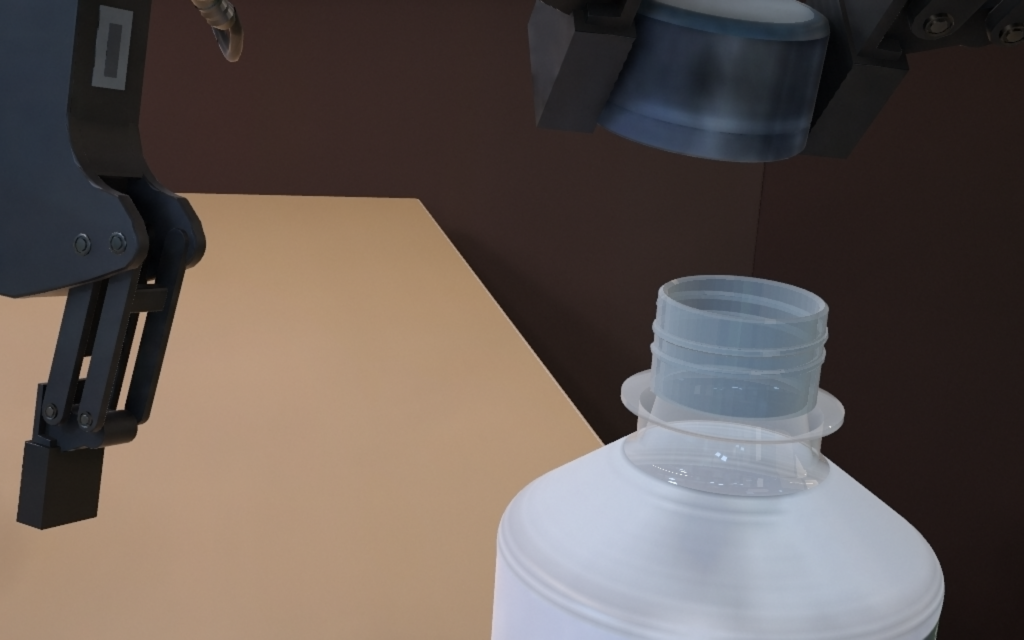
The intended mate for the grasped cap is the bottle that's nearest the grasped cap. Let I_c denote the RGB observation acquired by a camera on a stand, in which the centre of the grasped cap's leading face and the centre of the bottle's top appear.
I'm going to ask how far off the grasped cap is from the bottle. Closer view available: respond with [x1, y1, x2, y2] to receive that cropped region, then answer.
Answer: [370, 0, 880, 510]
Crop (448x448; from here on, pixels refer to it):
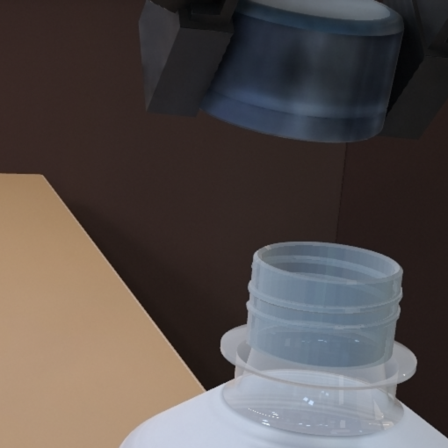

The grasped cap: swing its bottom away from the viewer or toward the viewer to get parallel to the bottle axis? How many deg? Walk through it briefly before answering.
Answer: Bottom at x=284, y=110
10 mm back along its center line: x=296, y=48
If it were straight, that would be at x=290, y=46
The difference has a component of 0.7 px toward the viewer
At about 0.65 px/mm, that's 0.7 / 0.65 = 1.1 mm
Its rear end leans asin(1.1 / 10) = 6° that way, so its bottom points away from the viewer
So: Toward, 6°

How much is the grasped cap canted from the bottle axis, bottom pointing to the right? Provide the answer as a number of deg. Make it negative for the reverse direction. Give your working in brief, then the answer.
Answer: Bottom at x=284, y=110
10 mm back along its center line: x=296, y=48
If it were straight, that would be at x=290, y=46
The difference has a component of 6.8 px to the right
At about 6.56 px/mm, that's 6.8 / 6.56 = 1.0 mm
Its rear end leans asin(1.0 / 10) = 6° that way, so its bottom points to the left
So: -6

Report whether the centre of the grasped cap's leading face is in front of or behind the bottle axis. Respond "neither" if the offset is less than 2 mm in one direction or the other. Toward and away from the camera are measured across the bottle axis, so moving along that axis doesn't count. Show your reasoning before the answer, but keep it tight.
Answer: Bottom at x=284, y=110, bottle at x=328, y=260
Gap along the axis ≈ 25.0 mm
Pushed straight on, it lands at x=268, y=264
Its miss has a component of 10.8 px toward the viewer
Scale that way ≈ 1.57 px/mm
Offset = 10.8 / 1.57 = 6.9 mm
So: In front

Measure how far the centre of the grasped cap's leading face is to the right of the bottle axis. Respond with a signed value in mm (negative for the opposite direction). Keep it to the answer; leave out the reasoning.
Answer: -9.5

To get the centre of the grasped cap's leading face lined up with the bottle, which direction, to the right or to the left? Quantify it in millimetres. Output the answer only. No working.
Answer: Right, 9.5 mm

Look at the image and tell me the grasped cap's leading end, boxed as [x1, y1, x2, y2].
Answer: [186, 81, 381, 143]

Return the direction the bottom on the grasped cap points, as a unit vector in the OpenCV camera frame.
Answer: [-0.15, 0.91, 0.40]

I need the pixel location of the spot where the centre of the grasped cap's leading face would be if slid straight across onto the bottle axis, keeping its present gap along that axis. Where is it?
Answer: x=344, y=109

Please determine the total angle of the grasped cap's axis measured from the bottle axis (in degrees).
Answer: 9°
